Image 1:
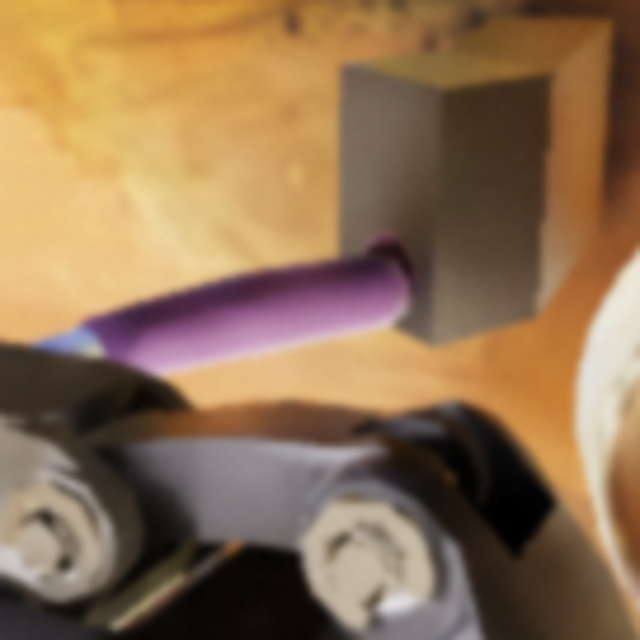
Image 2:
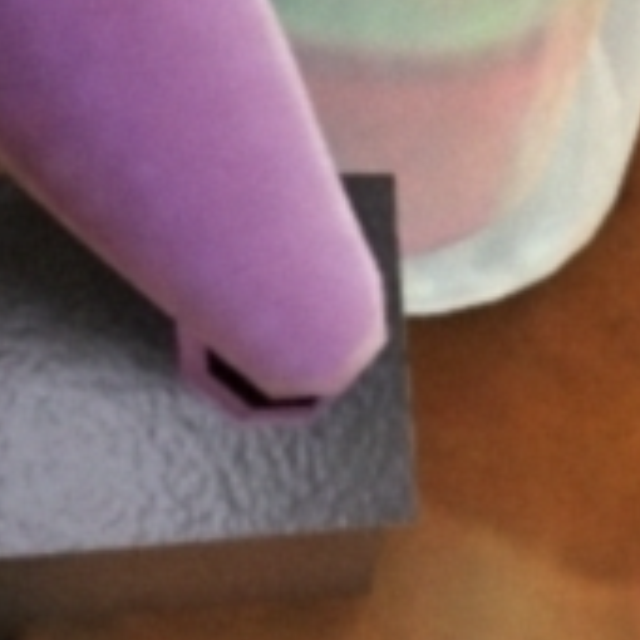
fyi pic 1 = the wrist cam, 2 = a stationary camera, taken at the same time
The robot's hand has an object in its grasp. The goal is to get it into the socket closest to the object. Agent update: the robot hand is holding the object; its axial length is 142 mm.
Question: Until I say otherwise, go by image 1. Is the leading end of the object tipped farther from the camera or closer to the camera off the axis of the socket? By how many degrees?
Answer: Farther, 17°

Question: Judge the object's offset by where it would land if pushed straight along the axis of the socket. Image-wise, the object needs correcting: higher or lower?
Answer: Higher

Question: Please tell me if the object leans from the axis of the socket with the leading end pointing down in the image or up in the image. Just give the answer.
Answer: Down
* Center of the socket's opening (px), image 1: (389, 271)
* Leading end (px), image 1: (380, 290)
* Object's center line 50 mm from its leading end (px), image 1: (170, 327)
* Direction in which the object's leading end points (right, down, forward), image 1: [0.67, -0.08, 0.73]
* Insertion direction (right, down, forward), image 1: [0.84, -0.18, 0.51]
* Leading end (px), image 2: (301, 316)
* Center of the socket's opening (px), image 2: (267, 334)
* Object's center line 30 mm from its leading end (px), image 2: (171, 134)
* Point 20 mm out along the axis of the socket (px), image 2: (252, 324)
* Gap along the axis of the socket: 2.9 mm
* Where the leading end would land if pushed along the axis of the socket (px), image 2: (302, 318)
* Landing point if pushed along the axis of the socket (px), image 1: (393, 286)

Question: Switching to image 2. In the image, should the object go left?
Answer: Yes

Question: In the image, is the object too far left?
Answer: No
